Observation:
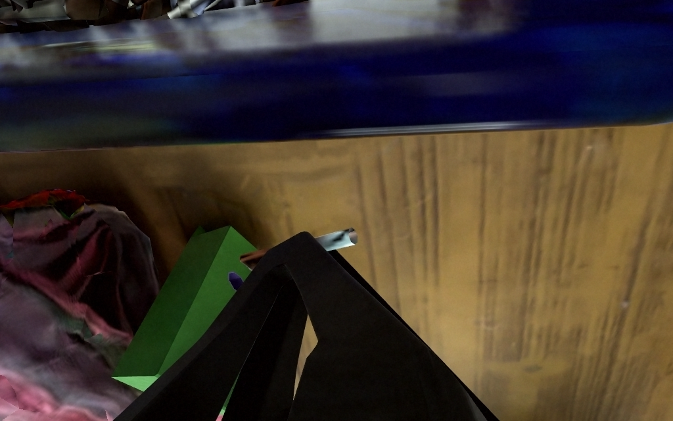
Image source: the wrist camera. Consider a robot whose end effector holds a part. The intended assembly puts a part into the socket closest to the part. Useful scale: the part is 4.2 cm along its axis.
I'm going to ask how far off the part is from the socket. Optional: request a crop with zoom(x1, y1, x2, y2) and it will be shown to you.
zoom(180, 230, 280, 330)
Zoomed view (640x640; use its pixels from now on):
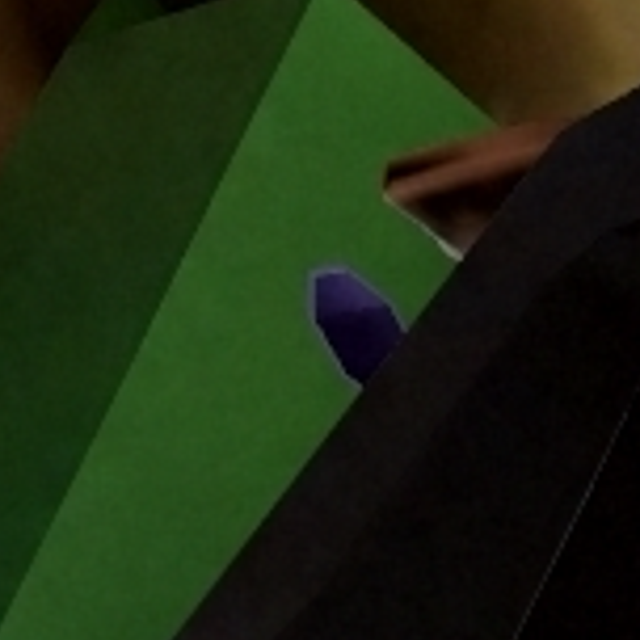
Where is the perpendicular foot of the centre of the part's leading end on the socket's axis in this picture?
[470, 317]
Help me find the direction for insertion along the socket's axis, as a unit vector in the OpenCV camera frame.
[-0.82, 0.24, 0.52]
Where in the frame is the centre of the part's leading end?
[408, 220]
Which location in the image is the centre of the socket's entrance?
[367, 338]
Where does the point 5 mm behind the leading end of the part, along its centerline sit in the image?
[479, 202]
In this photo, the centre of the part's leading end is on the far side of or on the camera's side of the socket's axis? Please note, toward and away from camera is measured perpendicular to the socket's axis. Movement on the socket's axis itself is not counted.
camera's side
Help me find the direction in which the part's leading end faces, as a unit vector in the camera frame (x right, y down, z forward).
[-0.83, 0.25, 0.50]
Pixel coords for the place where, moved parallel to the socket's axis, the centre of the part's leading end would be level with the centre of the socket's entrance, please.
[305, 244]
